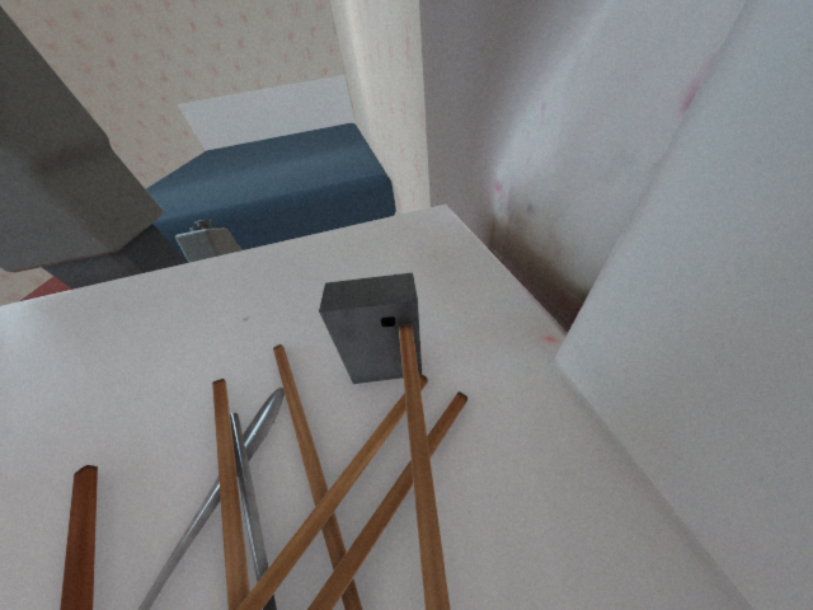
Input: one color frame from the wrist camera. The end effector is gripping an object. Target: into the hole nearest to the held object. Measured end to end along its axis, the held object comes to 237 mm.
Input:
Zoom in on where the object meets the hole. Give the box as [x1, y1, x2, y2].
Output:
[340, 290, 470, 420]
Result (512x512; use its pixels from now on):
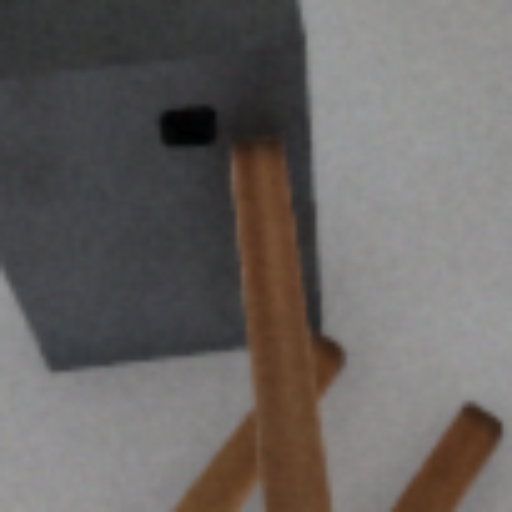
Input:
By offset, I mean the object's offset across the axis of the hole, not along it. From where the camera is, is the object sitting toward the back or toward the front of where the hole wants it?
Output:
back
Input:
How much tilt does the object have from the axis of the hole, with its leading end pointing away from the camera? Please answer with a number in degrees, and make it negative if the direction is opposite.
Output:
-9
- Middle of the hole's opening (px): [188, 127]
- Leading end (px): [256, 148]
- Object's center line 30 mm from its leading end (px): [279, 354]
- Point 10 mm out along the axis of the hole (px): [191, 182]
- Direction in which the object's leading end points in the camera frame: [-0.10, -0.79, 0.60]
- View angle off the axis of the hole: 48 degrees
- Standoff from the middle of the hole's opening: 3.4 mm
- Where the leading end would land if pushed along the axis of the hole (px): [254, 130]
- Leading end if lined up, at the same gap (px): [189, 145]
